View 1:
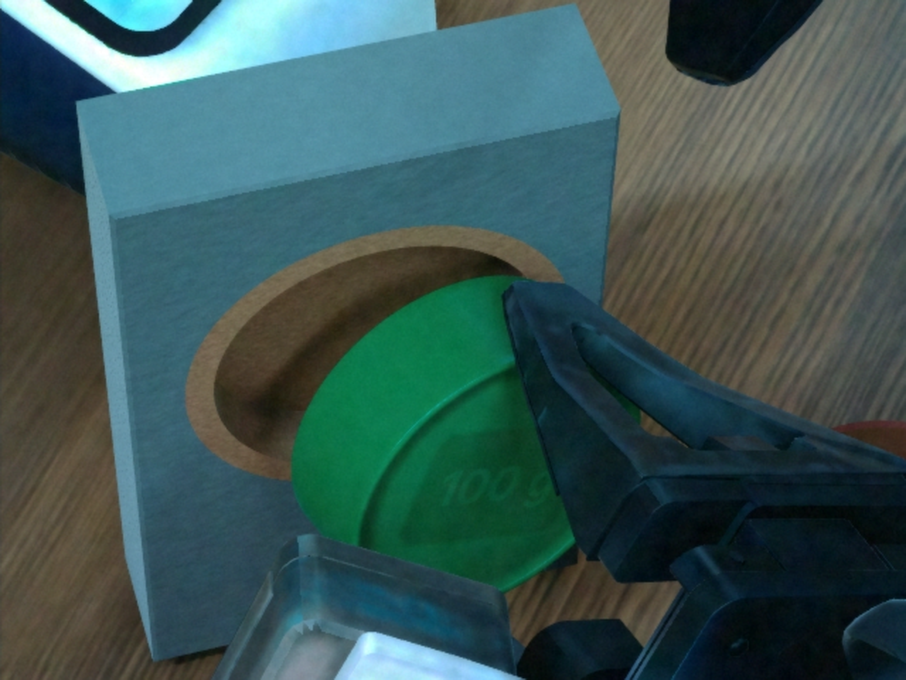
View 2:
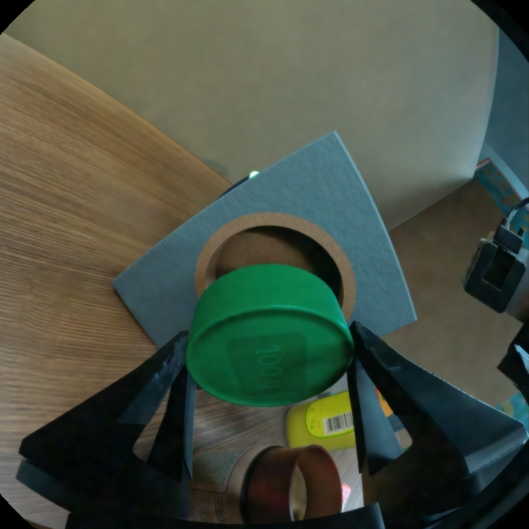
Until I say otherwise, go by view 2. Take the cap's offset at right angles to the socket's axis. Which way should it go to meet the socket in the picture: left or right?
Left

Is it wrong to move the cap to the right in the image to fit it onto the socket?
Yes

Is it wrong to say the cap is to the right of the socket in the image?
No

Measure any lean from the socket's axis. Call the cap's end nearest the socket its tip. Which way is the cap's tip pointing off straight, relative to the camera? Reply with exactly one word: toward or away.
toward

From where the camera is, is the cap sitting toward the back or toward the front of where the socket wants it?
back

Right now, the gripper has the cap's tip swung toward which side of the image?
Left

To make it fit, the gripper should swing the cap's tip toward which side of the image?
Right
